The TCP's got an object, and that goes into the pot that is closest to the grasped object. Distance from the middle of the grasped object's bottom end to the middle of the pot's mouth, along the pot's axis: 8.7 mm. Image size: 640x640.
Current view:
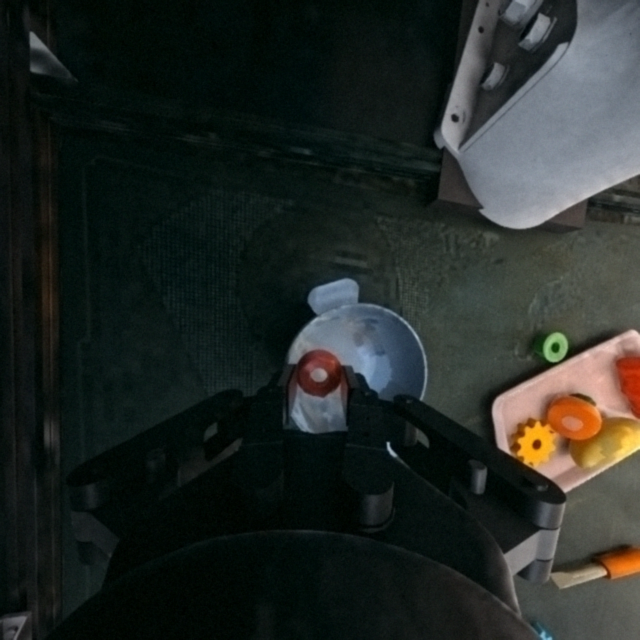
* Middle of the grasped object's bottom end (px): (319, 372)
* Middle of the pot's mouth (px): (359, 378)
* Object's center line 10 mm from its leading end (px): (318, 376)
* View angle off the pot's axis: 26°
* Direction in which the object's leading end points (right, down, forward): [0.01, -0.03, 1.00]
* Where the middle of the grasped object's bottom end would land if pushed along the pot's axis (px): (317, 369)
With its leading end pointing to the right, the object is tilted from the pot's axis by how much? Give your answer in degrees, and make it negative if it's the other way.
10
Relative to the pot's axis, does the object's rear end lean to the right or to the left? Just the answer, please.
Left
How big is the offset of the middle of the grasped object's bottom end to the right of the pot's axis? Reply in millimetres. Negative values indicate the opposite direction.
-32.5
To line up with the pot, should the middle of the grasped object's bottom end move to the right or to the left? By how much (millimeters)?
Right, 32.5 mm
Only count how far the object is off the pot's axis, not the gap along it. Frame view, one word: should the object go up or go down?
down
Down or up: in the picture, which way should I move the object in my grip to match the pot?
down
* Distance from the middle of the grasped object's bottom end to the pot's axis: 33.6 mm
